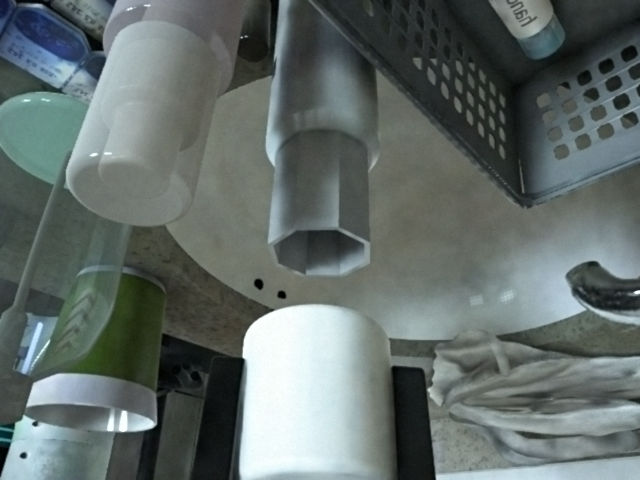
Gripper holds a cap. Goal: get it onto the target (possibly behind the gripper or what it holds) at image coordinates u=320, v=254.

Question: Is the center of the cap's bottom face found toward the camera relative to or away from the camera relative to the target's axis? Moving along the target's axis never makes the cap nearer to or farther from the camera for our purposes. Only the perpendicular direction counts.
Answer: toward
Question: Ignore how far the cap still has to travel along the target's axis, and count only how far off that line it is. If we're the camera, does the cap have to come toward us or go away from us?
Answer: away from us
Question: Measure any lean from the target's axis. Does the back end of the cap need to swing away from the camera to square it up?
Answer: Yes
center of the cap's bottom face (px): x=316, y=338
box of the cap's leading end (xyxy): [246, 300, 388, 369]
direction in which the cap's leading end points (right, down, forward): [0.02, -0.78, 0.63]
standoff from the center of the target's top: 25.2 mm
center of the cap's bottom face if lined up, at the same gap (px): x=317, y=343
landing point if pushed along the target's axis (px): x=319, y=248
